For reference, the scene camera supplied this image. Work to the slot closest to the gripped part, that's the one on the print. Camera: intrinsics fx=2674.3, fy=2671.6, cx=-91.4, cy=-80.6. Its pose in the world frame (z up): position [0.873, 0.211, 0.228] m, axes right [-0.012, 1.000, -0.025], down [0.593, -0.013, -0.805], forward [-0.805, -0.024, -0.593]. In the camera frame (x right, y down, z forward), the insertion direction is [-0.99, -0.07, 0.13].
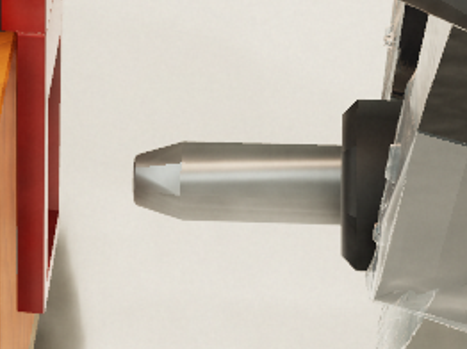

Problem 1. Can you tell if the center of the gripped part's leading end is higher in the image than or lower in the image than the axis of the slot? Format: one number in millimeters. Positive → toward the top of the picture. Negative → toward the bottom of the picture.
-1.7

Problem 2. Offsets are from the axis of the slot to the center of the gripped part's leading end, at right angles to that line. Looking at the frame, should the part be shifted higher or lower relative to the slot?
Higher

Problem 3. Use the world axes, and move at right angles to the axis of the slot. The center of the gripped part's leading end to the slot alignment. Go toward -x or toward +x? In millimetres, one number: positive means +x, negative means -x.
-6.5

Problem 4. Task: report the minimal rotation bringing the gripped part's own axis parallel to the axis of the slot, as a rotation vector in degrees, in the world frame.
[-4, 1, 0]

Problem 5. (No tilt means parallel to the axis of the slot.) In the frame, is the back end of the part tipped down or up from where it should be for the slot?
up

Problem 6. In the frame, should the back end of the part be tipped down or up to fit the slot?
down

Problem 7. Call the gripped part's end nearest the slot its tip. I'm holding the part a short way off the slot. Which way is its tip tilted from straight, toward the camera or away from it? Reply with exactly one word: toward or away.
away

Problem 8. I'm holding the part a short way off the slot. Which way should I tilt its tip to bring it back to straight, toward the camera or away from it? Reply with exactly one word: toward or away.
toward

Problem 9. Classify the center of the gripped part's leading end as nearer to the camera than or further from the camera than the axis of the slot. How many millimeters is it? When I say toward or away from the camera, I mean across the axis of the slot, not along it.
Can't tell exactly from this view: probably between 12.0 mm nearer and 0.0 mm. A closer look or another angle would help.

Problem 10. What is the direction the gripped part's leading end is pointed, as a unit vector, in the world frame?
[-0.13, -0.99, -0.07]
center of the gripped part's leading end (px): (134, 180)
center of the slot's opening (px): (52, 156)
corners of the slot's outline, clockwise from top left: (59, 36), (56, 209), (46, 274), (48, 99)
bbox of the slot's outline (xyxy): [46, 36, 59, 274]
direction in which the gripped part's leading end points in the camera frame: [-0.99, -0.01, 0.17]
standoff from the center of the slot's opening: 9.1 mm
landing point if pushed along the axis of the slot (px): (46, 172)
